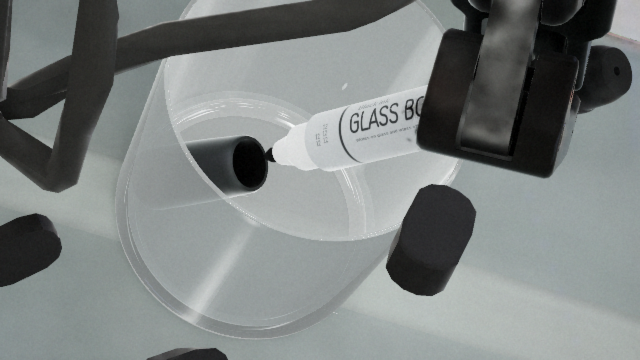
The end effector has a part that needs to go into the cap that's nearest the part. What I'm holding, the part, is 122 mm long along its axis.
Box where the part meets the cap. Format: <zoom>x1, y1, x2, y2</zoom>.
<zoom>200, 70, 360, 230</zoom>
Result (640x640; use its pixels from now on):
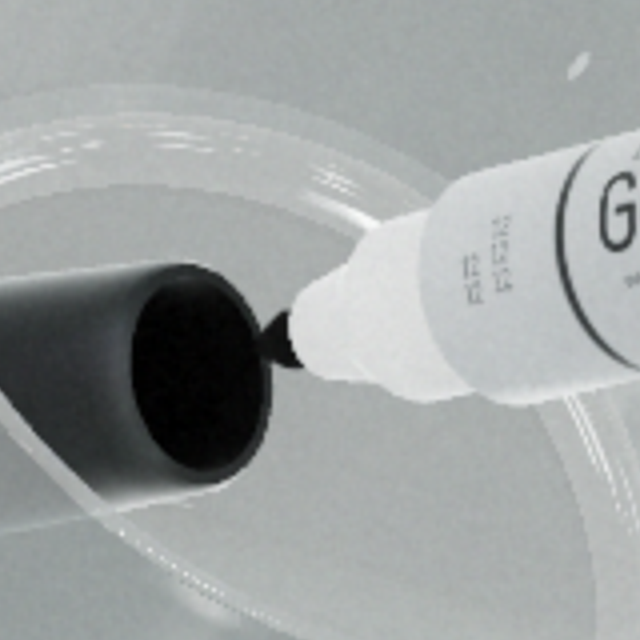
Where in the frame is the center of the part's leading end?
(260, 347)
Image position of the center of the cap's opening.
(197, 374)
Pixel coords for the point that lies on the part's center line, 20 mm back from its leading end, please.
(461, 298)
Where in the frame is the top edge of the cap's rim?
(181, 277)
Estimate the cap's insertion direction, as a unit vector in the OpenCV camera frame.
[-0.75, 0.11, 0.65]
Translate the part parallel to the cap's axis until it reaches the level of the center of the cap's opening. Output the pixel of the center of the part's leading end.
(182, 360)
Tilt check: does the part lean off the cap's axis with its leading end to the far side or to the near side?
far side
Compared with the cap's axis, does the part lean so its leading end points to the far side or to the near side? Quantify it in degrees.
far side, 5 degrees
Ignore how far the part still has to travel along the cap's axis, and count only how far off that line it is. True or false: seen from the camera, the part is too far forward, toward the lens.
True
